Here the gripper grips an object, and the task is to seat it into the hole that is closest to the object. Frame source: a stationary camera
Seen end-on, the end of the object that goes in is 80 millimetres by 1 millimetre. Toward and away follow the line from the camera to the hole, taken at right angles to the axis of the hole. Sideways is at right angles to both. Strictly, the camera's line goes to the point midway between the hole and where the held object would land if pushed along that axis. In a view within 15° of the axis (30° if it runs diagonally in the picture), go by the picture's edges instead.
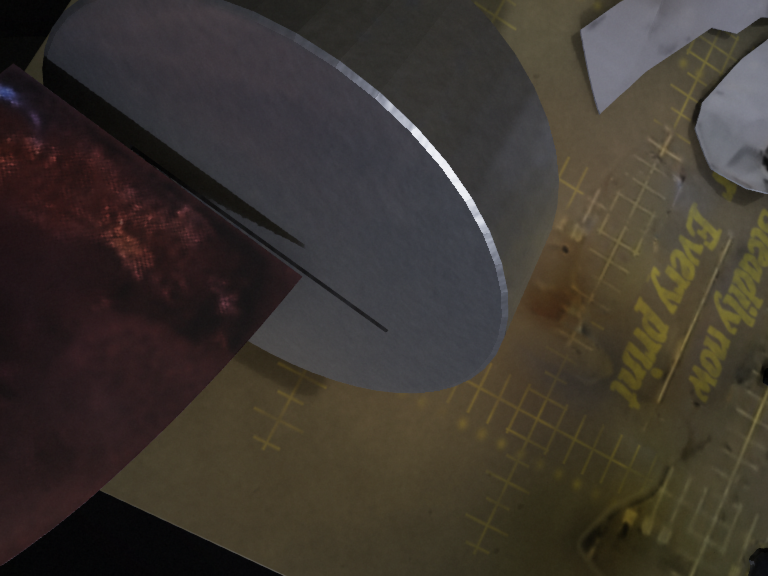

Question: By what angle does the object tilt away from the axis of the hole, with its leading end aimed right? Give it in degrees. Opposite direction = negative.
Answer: 1

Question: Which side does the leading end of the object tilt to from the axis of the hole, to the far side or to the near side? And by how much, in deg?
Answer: 1 degree to the near side

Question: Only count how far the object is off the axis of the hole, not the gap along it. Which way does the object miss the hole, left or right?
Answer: left

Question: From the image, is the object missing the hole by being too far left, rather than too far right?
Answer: Yes

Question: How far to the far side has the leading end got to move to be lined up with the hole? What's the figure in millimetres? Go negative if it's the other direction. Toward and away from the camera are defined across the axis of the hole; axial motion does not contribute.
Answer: 6.9

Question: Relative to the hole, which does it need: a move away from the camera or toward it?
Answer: away

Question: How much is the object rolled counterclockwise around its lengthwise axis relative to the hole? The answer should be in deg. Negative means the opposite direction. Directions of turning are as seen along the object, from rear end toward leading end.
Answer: 0

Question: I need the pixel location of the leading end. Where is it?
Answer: (163, 173)

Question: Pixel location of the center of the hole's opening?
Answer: (263, 241)

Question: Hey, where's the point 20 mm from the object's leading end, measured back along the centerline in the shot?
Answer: (103, 231)

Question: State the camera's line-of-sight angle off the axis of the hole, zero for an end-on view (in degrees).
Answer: 61

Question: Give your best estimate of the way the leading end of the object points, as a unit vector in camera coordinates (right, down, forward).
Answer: [0.45, -0.72, 0.52]

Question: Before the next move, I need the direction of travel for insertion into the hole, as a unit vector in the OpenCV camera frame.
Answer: [0.44, -0.73, 0.53]

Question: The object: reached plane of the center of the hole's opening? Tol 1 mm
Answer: no

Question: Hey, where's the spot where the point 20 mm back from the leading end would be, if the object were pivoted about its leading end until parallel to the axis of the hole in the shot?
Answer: (104, 232)

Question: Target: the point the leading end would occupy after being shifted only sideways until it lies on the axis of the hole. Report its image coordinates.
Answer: (247, 261)

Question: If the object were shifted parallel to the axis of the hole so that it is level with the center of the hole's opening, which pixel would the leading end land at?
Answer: (182, 154)
